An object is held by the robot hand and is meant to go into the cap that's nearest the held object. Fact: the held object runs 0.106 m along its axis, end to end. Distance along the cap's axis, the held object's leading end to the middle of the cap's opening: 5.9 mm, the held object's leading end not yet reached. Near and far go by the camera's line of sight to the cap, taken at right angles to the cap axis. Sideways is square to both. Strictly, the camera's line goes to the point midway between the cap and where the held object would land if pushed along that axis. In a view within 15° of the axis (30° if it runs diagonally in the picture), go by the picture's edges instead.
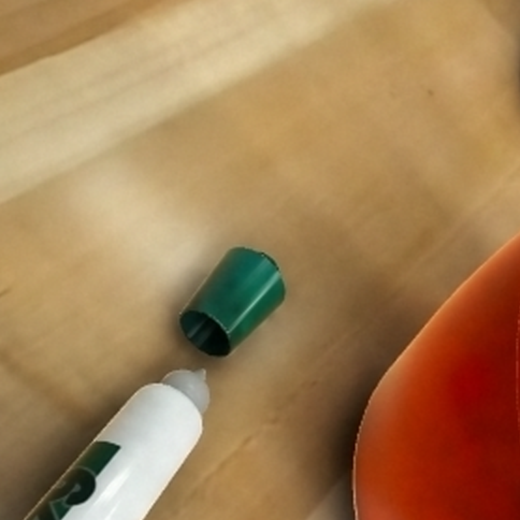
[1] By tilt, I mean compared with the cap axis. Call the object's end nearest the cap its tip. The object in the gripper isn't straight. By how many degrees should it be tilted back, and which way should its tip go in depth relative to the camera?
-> 10.2°, tip toward the camera

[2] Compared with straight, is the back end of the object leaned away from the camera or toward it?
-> Toward the camera

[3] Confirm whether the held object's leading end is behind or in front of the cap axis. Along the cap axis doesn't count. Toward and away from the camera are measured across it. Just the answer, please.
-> behind

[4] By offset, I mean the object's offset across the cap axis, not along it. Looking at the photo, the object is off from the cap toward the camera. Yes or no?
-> No

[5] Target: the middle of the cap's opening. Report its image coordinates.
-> (205, 334)

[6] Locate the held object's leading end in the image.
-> (203, 370)

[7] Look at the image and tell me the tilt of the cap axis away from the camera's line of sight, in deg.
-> 57.6 degrees

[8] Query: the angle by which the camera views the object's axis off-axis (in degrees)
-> 50.1 degrees

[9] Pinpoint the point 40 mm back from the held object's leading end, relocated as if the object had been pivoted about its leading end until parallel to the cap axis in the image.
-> (96, 498)

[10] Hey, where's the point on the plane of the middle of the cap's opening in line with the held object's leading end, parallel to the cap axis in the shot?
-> (216, 354)
